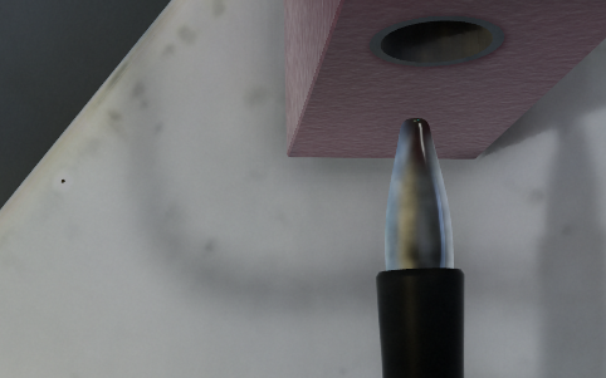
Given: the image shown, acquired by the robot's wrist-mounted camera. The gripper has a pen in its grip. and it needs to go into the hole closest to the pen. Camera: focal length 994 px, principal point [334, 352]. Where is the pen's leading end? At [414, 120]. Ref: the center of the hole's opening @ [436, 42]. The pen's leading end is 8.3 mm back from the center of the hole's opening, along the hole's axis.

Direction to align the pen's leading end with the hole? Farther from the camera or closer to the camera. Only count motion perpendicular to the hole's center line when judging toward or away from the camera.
Closer
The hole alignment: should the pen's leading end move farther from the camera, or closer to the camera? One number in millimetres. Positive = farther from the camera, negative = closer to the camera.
-4.0
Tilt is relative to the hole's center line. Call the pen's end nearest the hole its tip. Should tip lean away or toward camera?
away
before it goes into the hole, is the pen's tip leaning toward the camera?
yes
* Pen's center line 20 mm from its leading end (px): [420, 278]
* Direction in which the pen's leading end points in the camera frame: [-0.04, -1.00, -0.01]
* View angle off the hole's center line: 69°
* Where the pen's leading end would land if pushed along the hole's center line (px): [412, 55]
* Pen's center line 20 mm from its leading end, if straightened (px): [419, 277]
